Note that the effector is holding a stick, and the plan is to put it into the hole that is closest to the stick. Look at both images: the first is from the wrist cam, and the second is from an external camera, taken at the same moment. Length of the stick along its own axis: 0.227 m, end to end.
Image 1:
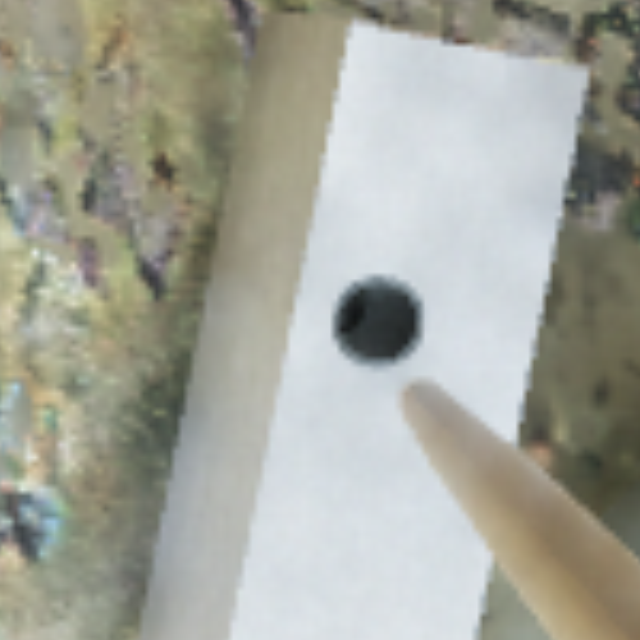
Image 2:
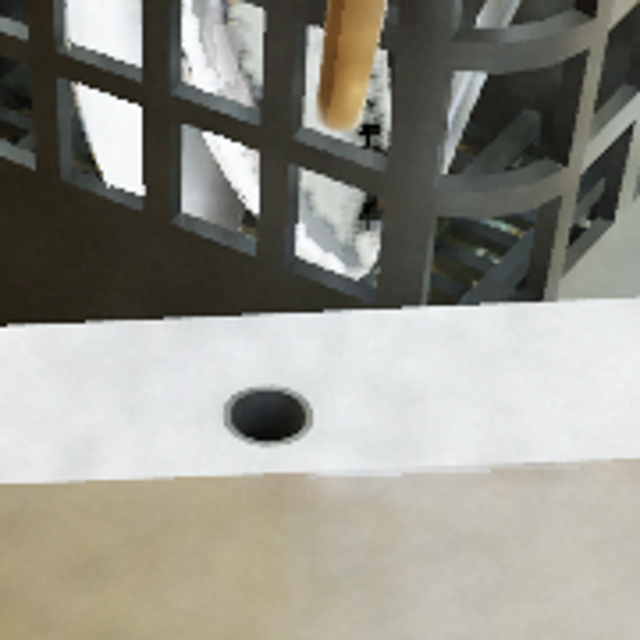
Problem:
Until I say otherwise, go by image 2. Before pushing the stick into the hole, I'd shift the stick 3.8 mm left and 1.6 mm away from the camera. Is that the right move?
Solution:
Not yet. Swing the stick's tail end 4.6 degrees left and 3.1 degrees away from the camera, pivoting on its leading end. Then make that move, and slide it straight in.
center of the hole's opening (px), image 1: [378, 321]
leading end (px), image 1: [420, 399]
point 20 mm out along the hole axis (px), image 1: [433, 344]
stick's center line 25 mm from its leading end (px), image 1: [472, 461]
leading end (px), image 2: [338, 116]
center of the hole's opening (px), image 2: [268, 415]
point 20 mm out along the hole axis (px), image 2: [277, 201]
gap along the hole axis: 28.2 mm
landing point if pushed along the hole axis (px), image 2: [316, 431]
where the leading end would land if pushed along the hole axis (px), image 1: [343, 363]
